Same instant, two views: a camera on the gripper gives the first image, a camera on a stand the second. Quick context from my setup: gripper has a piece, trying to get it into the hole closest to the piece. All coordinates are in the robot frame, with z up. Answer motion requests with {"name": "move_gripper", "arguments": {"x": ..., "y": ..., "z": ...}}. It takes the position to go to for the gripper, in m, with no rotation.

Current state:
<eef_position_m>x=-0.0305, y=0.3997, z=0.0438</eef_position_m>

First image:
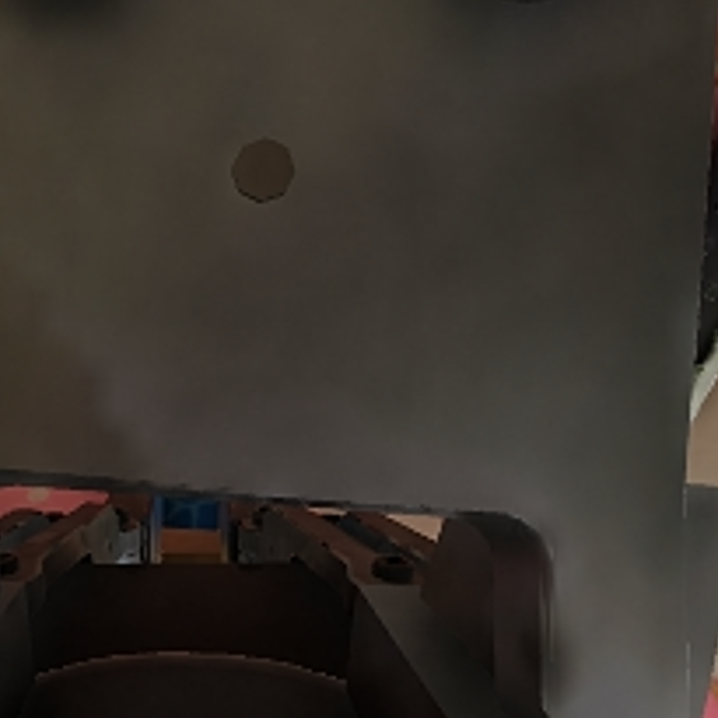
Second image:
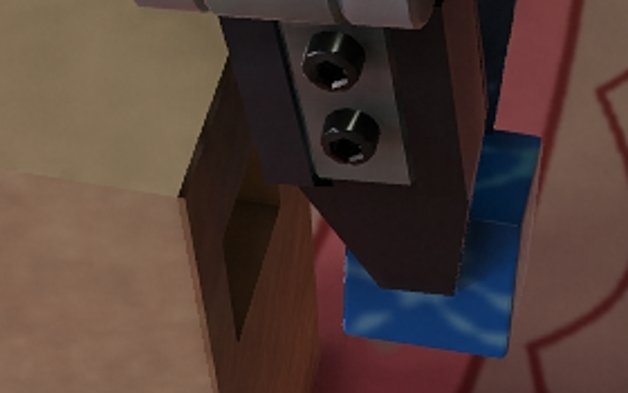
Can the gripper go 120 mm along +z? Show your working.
Now at x=-0.0305, y=0.3997, z=0.0438
Move by x=0.0000, y=0.0000, z=0.1200
x: -0.0305 + 0.0000 = -0.0305
y: 0.3997 + 0.0000 = 0.3997
z: 0.0438 + 0.1200 = 0.1638
So: {"name": "move_gripper", "arguments": {"x": -0.0305, "y": 0.3997, "z": 0.1638}}
